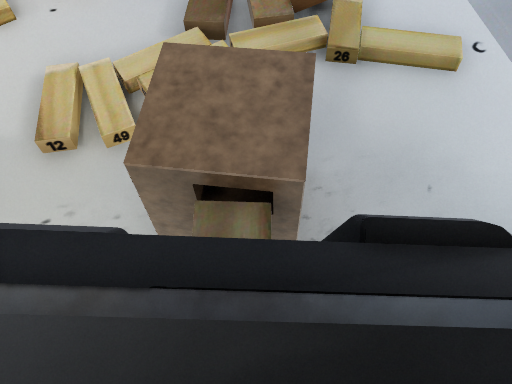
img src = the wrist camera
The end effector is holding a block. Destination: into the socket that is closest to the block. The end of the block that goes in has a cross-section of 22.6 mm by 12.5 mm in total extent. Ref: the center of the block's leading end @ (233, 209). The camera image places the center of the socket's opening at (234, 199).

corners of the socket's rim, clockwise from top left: (192, 183), (273, 191), (273, 214), (198, 207)
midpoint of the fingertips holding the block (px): (228, 313)
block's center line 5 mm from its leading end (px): (232, 225)
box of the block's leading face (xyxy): [194, 199, 272, 219]
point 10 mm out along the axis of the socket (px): (229, 228)
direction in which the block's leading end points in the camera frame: [0.01, -0.89, 0.45]
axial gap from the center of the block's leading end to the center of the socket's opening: 3.5 mm
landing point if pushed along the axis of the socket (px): (235, 199)
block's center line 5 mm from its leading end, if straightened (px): (230, 224)
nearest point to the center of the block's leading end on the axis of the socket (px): (232, 209)
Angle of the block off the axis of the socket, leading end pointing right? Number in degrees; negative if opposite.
-7
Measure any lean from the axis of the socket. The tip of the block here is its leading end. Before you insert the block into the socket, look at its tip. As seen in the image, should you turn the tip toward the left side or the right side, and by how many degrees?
The right side, 7 degrees
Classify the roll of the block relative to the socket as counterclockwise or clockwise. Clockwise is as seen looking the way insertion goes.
clockwise
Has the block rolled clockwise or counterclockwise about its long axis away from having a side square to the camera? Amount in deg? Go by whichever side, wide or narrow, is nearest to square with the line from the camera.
1 deg counterclockwise
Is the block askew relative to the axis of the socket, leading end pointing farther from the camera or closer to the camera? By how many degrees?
3 deg closer
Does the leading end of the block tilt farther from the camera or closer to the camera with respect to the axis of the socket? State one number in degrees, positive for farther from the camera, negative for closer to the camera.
-3
